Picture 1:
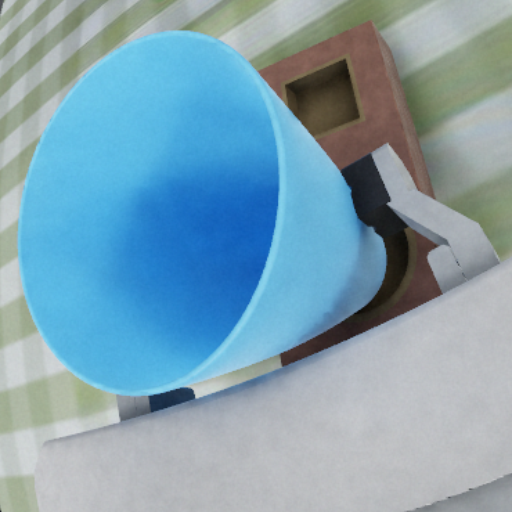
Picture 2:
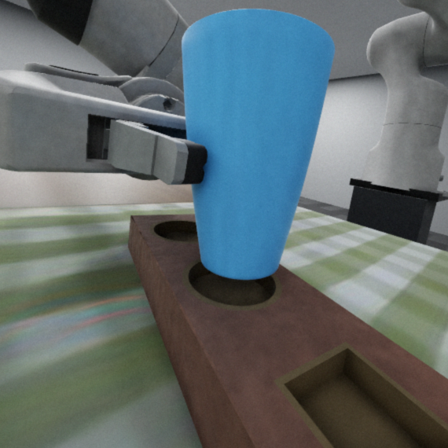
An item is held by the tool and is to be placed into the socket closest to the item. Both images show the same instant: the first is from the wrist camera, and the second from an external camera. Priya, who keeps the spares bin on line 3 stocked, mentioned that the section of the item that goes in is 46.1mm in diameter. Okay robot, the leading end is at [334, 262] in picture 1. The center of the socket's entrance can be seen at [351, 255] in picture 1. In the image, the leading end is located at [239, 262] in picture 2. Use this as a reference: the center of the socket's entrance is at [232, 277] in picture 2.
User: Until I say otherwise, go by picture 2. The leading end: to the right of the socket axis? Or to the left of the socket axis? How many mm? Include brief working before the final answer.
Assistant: Leading end at [239, 262], socket at [232, 277]
Gap along the axis ≈ 6.7 mm
Pushed straight in, it lands at [237, 273]
Its miss has a component of 4.7 px right
Scale that way ≈ 1.82 px/mm
Offset = 4.7 / 1.82 = 2.6 mm
Answer: Right, 2.6 mm
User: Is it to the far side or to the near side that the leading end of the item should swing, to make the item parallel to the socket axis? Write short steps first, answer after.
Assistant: If it were straight, the item would be seen about 65° from end-on
It's seen about 67° from end-on
Its back end leans 67 - 65 = 2° to the far side, so its leading end points to the near side
Answer: Far side
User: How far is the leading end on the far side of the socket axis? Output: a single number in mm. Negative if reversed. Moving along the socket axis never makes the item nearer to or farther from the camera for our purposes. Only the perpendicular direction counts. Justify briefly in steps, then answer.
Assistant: Picture 2: leading end at [239, 262], socket at [232, 277]
Picture 1: leading end at [334, 262], socket at [351, 255]
Let g be the gap along the axis, d the offset away from picture 2's camera, and s the offset to the right in picture 2
s ≈ 2.6 mm
In picture 2 it looks 8.2 mm out along the axis: 0.88 g + 0.48 d - 0.01 s = 8.2
In picture 1 it looks 4.9 mm across the axis (down is positive): 1.0 d + 0.01 s = 4.9
Solving: g = 6.7 mm, d = 4.9 mm
Answer: 4.9
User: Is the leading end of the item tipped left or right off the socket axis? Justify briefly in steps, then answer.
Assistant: Leading end at [239, 262]
50 mm back along its center line: [246, 172]
If it were straight, that would be at [253, 173]
The difference has a component of 6.2 px left
At about 1.88 px/mm, that's 6.2 / 1.88 = 3.3 mm
Its back end leans asin(3.3 / 50) = 4° that way, so its leading end points right
Answer: Right
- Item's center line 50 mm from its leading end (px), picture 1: [268, 245]
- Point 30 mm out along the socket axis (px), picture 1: [316, 241]
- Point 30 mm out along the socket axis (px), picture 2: [240, 224]
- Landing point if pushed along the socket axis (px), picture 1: [341, 264]
